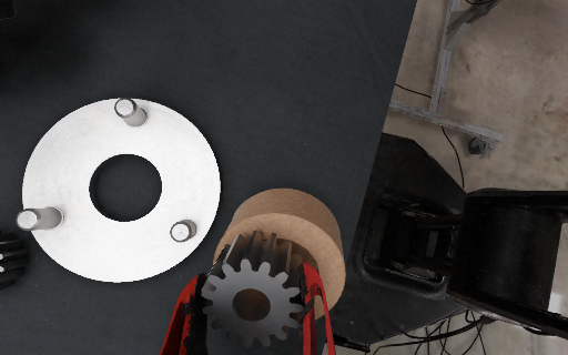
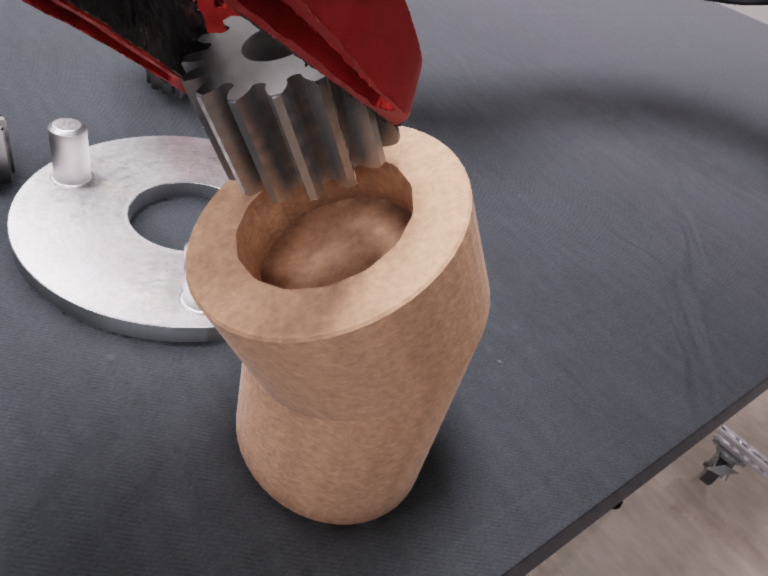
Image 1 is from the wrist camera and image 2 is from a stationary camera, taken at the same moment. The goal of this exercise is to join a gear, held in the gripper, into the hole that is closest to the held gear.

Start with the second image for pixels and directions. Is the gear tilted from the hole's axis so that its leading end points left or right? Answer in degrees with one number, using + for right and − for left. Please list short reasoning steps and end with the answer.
Leading end at (312, 143)
20 mm back along its center line: (286, 65)
If it were straight, that would be at (281, 68)
The difference has a component of 5.6 px right
At about 4.74 px/mm, that's 5.6 / 4.74 = 1.2 mm
Its rear end leans asin(1.2 / 20) = 3° that way, so its leading end points left
So: -3

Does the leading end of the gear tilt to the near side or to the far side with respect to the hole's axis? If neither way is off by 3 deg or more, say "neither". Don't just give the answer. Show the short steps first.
Leading end at (312, 143)
20 mm back along its center line: (286, 65)
If it were straight, that would be at (281, 68)
The difference has a component of 0.6 px to the far side
At about 2.33 px/mm, that's 0.6 / 2.33 = 0.3 mm
Its rear end leans asin(0.3 / 20) = 1° that way, so its leading end points to the near side
So: neither

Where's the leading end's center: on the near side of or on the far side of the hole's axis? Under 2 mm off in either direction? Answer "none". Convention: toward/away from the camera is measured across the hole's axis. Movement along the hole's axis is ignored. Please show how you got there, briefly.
The second image: leading end at (312, 143), hole at (322, 216)
The first image: leading end at (260, 270), hole at (277, 274)
Let g be the gap along the axis, d the offset away from the second image's camera, and s the offset to the right in the second image
s ≈ 4.7 mm
In the second image it looks 16.4 mm out along the axis: 0.76 g + 0.65 d - 0.01 s = 16.4
In the first image it looks -8.5 mm across the axis (right is positive): -0.9 d + 0.43 s = -8.5
Solving: g = 11.6 mm, d = 11.7 mm
So: Far side
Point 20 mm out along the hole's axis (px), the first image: (272, 301)
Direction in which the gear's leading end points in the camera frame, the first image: [0.08, -0.27, 0.96]
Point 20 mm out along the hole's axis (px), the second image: (292, 150)
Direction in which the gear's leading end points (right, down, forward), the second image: [0.19, 0.64, 0.74]
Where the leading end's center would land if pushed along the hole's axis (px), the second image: (328, 180)
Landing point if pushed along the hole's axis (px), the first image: (264, 256)

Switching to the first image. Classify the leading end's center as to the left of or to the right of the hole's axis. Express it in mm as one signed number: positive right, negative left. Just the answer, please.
-8.9

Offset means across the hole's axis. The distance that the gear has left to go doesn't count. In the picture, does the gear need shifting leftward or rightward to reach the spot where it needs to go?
It needs shifting rightward.
